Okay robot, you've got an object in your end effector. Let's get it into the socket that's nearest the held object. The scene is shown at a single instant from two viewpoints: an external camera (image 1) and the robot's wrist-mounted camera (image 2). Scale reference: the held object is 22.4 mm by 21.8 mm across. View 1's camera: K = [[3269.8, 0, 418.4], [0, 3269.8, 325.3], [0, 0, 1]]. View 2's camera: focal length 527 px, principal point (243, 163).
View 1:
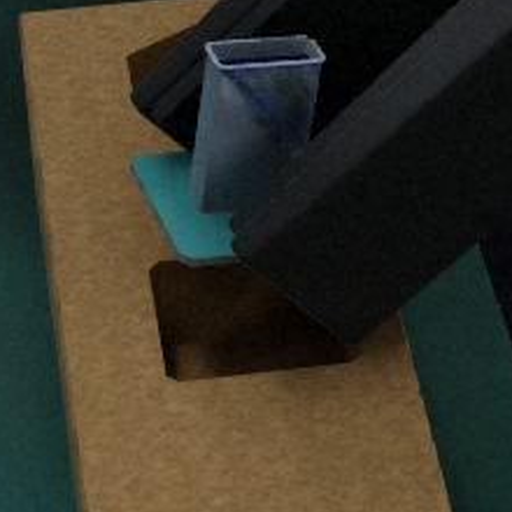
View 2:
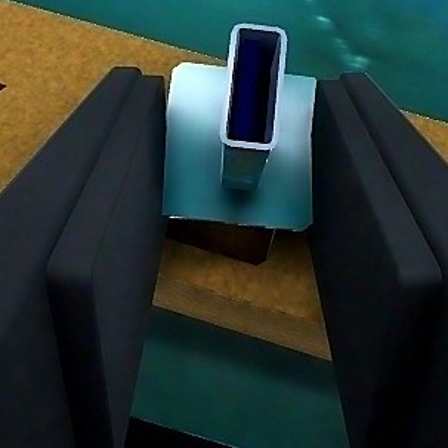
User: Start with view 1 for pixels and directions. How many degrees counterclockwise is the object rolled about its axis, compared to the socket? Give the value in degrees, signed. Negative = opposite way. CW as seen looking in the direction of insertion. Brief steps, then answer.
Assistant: Across its leading end, its midline runs from (152, 223) to (328, 208)
Matched to the socket, that would run from (148, 213) to (332, 218)
So it's rolled about 11° counterclockwise
Answer: 11

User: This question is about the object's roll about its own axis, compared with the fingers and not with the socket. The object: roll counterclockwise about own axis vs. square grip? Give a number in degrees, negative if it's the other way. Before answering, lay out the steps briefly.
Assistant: Across its leading end, its midline runs from (152, 223) to (328, 208)
Square in the fingers, that would run from (155, 228) to (325, 203)
So it's rolled about 5° clockwise
Answer: -5

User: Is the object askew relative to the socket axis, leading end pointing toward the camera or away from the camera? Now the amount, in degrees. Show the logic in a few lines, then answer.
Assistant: If it were straight, the object would be seen about 52° from end-on
It's seen about 56° from end-on
Its tail end leans 56 - 52 = 4° away from the camera, so its leading end points toward the camera
Answer: 4 degrees toward

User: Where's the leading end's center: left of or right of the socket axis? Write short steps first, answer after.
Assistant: Leading end at (241, 216), socket at (253, 310)
Gap along the axis ≈ 12.3 mm
Pushed straight in, it lands at (245, 295)
Its miss has a component of 7.6 px left
Scale that way ≈ 8.21 px/mm
Offset = 7.6 / 8.21 = 0.9 mm
Answer: left

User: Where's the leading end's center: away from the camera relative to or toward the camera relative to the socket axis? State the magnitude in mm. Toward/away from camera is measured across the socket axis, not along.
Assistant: 3.1 mm away

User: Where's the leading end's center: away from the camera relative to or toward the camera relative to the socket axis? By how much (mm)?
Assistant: 3.1 mm away

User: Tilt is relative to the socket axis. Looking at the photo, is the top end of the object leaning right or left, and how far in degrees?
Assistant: Right, 9°

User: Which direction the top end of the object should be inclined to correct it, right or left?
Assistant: It should be inclined to the left.
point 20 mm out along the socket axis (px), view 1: (247, 180)
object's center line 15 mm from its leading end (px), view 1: (256, 110)
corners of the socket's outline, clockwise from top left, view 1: (147, 262), (336, 242), (364, 360), (167, 383)
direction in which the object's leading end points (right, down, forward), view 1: [-0.15, 0.80, 0.58]
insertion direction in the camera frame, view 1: [0.00, 0.76, 0.64]
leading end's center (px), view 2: (240, 148)
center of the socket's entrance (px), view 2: (216, 179)
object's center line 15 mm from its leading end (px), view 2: (246, 111)
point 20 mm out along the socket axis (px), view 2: (218, 118)
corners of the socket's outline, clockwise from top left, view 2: (174, 102), (301, 138), (264, 268), (123, 225)
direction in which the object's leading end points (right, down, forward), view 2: [-0.06, 0.26, 0.96]
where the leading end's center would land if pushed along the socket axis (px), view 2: (236, 182)
